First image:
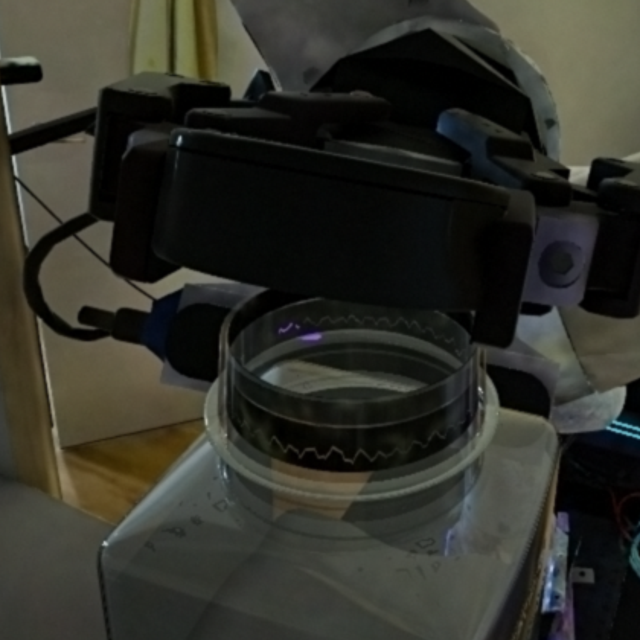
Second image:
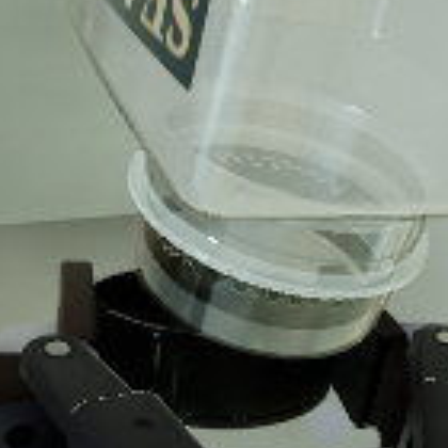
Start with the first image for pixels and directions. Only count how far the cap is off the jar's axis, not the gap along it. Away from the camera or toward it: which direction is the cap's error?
Toward the camera.
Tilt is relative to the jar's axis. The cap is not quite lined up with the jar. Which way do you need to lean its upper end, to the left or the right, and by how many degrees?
To the left, 10°
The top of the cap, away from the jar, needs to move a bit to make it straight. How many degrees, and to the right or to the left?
10° to the left
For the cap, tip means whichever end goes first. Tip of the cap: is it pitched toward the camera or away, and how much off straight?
Toward, 21°
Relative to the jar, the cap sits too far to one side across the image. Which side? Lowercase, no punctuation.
left
